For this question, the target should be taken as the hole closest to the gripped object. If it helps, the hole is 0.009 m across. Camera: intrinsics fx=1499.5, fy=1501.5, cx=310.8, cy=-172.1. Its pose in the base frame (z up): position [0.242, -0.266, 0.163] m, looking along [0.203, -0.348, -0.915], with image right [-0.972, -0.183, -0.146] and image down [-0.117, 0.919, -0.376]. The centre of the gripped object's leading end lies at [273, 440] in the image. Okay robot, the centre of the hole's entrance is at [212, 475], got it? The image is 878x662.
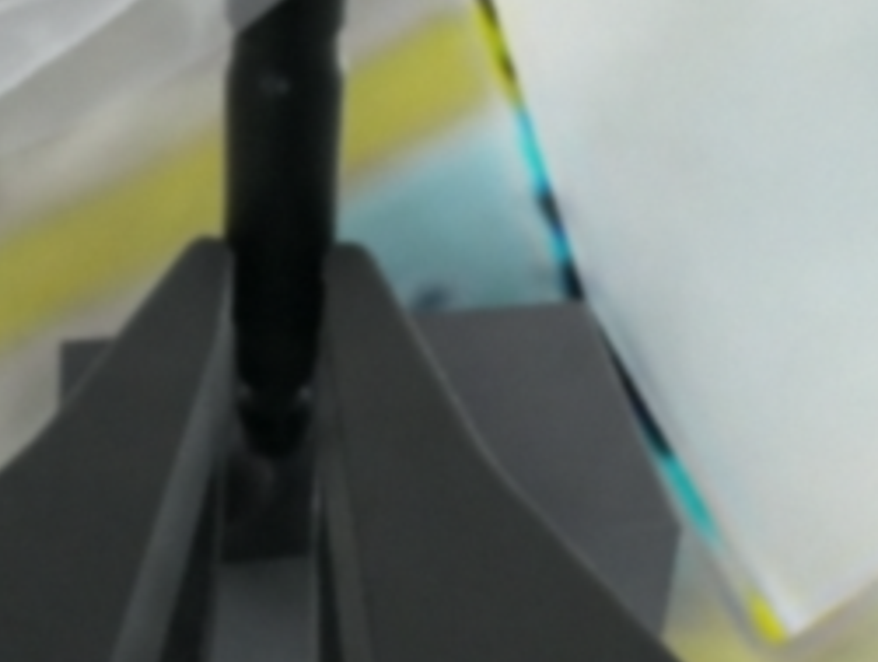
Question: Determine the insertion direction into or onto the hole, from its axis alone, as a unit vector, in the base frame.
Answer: [0.00, 0.69, -0.72]

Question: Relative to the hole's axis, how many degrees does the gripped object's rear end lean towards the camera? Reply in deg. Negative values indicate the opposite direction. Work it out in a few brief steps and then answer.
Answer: If it were straight, the gripped object would be seen about 43° from end-on
It's seen about 43° from end-on
Its rear end leans 43 - 43 = 0°
Final answer: 0

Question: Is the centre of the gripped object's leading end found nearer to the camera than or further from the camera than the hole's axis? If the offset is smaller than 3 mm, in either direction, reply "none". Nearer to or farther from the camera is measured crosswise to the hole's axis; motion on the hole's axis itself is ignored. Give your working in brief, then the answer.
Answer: Leading end at [273, 440], hole at [212, 475]
Gap along the axis ≈ 1.7 mm
Pushed straight in, it lands at [273, 456]
Its miss has a component of 18.3 px further from the camera
Scale that way ≈ 10.45 px/mm
Offset = 18.3 / 10.45 = 1.8 mm
Final answer: none

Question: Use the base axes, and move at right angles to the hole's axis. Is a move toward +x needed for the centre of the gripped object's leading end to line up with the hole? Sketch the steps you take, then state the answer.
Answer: Move to the right ≈ -4.7 mm, along [-0.96, -0.20, -0.19]
Move further from the camera ≈ -1.8 mm, along [0.27, -0.69, -0.67]
x: -4.7 × -0.96 + -1.8 × 0.27 = 4.0 mm
Final answer: yes

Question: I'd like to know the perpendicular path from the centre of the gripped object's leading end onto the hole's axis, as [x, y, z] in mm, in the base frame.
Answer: [4.1, 2.1, 2.0]

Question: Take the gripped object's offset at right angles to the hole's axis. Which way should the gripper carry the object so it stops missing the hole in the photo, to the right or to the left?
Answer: It should carry it to the left.

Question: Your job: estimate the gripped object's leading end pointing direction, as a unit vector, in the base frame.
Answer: [0.01, 0.69, -0.72]

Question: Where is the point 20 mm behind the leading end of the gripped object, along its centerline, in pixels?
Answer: [279, 235]

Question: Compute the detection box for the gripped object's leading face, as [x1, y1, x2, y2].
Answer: [236, 411, 310, 470]

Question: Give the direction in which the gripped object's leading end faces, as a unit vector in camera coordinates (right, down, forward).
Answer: [-0.03, 0.91, 0.42]

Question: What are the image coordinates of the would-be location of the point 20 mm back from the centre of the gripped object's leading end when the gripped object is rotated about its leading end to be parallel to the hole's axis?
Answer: [276, 234]

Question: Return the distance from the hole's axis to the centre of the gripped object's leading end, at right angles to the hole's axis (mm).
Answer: 5.0
